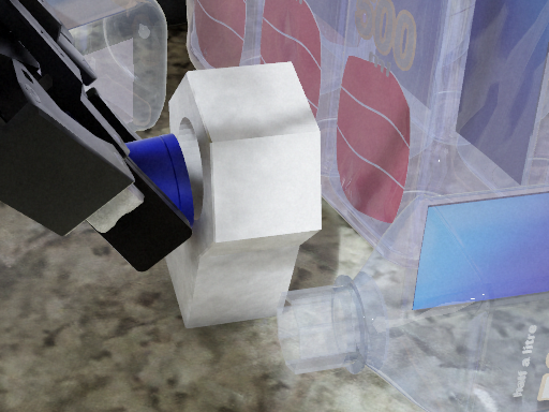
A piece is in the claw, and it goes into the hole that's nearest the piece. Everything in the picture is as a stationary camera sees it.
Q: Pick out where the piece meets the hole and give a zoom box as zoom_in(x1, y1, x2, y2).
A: zoom_in(90, 80, 310, 300)
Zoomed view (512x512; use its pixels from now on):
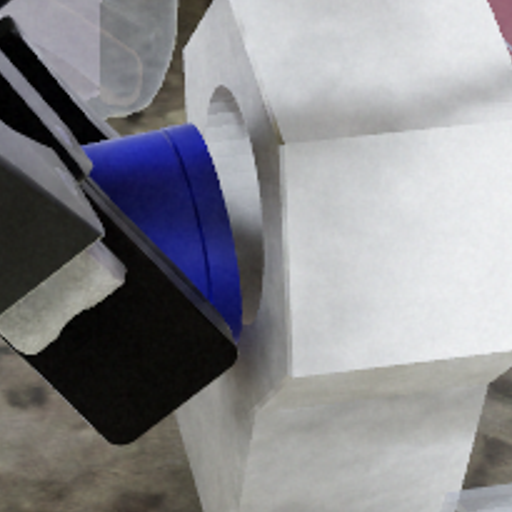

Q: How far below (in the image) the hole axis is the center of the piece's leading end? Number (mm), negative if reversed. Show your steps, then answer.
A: Leading end at (211, 234), hole at (233, 205)
Gap along the axis ≈ 3.1 mm
Pushed straight in, it lands at (232, 232)
Its miss has a component of 26.5 px toward the bottom of the picture
Scale that way ≈ 7.19 px/mm
Offset = 26.5 / 7.19 = 3.7 mm
Final answer: 3.7

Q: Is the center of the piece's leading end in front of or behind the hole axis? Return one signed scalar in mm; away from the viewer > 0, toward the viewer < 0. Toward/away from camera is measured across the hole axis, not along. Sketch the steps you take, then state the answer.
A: Leading end at (211, 234), hole at (233, 205)
Gap along the axis ≈ 3.1 mm
Pushed straight in, it lands at (232, 232)
Its miss has a component of 3.8 px away from the viewer
Scale that way ≈ 1.57 px/mm
Offset = 3.8 / 1.57 = 2.4 mm
Final answer: 2.4

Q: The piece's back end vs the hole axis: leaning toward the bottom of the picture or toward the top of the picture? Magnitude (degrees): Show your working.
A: Leading end at (211, 234)
10 mm back along its center line: (141, 248)
If it were straight, that would be at (140, 242)
The difference has a component of 6.2 px toward the bottom of the picture
At about 7.23 px/mm, that's 6.2 / 7.23 = 0.9 mm
Its back end leans asin(0.9 / 10) = 5° that way, so its leading end points toward the top of the picture
Final answer: down, 5°

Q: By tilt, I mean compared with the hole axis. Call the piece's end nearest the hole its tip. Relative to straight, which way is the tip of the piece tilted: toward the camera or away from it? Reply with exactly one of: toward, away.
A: toward

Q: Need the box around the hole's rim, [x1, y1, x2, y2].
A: [204, 84, 263, 324]

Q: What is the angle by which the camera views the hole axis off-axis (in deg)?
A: 77°

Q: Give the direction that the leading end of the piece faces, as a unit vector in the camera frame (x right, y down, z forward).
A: [0.95, -0.20, 0.24]
